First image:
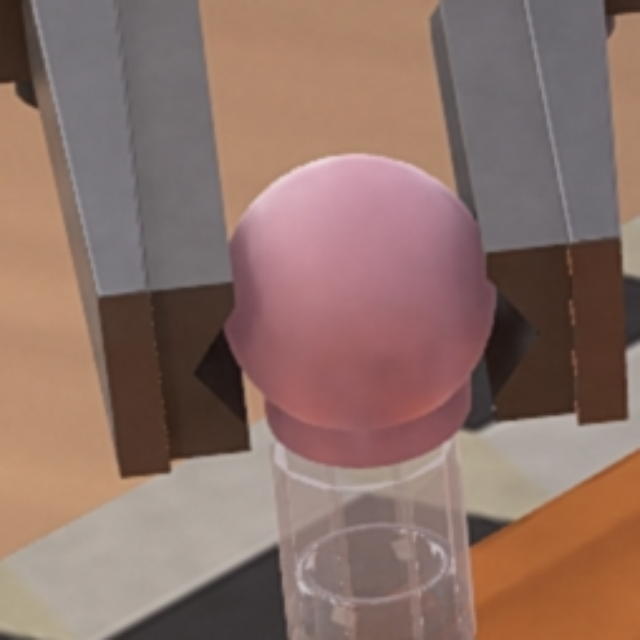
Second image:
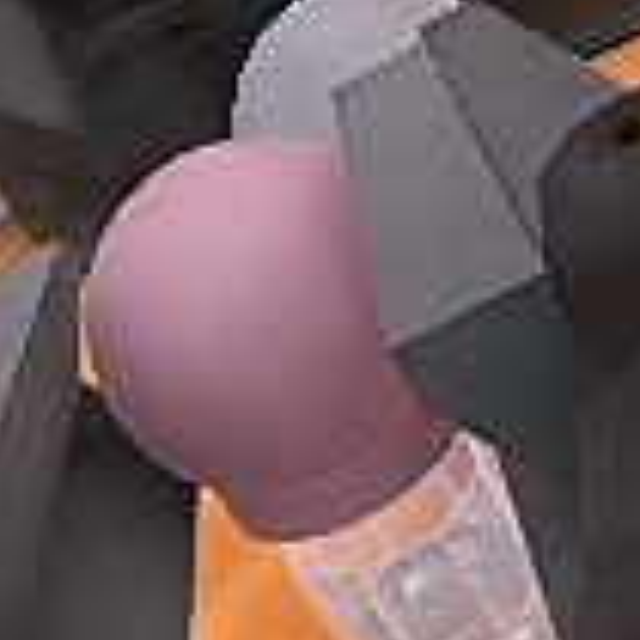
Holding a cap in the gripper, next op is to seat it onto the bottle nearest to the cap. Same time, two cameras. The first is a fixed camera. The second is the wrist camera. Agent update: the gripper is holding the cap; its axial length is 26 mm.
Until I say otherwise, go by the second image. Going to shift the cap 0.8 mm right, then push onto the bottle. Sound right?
Not yet. Tilt the cap's top 8 deg towards the camera, pivoting on its bottom. Then make that move, and guide it straight on.
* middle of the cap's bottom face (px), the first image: (368, 406)
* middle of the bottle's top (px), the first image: (364, 445)
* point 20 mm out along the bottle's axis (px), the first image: (345, 255)
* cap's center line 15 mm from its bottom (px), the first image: (356, 276)
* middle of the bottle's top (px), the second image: (379, 487)
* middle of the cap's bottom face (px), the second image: (347, 456)
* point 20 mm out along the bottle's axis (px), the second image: (255, 293)
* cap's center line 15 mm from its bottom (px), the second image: (250, 295)
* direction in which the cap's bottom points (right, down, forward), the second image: [0.47, 0.78, 0.42]
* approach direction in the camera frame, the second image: [0.46, 0.70, 0.54]
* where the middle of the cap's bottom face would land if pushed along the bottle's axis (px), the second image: (371, 492)
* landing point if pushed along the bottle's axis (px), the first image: (372, 444)
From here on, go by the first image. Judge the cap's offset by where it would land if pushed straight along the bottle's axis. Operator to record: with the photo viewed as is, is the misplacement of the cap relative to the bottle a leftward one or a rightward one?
Rightward
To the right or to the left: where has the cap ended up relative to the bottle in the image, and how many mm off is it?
To the right, 0.8 mm
